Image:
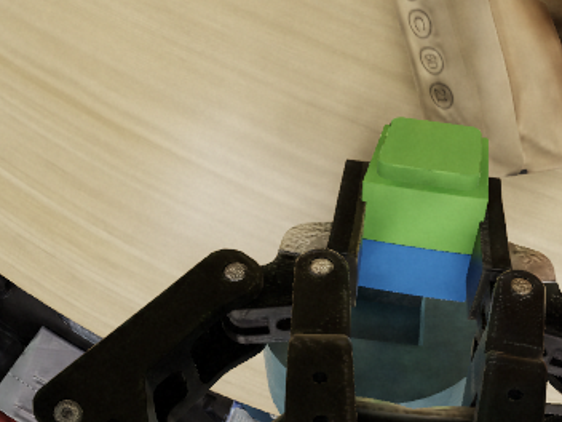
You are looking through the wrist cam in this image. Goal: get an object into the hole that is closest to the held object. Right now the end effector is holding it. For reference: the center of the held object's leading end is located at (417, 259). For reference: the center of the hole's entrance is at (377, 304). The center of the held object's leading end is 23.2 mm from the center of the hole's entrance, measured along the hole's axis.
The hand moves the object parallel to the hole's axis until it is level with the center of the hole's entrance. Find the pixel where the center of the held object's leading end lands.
(410, 307)

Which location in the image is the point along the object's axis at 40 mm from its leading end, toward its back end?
(432, 153)

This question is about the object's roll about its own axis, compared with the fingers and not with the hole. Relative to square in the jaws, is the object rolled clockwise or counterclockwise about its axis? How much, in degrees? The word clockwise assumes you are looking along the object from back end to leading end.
clockwise, 5°

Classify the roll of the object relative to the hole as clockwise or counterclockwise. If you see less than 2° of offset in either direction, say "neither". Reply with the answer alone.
clockwise

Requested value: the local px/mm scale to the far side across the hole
2.1

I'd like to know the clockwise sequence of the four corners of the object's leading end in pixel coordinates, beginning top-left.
(377, 221), (470, 234), (465, 302), (357, 285)

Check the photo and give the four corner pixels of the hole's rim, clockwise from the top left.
(337, 266), (426, 277), (423, 346), (321, 333)

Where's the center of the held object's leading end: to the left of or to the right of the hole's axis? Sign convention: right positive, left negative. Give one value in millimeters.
11.2

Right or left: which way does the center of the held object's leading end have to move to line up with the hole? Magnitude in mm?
left, 11.2 mm

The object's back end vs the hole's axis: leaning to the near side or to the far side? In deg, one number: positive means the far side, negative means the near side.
0

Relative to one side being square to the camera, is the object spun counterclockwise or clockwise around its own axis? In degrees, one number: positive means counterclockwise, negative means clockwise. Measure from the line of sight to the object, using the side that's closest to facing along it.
-2
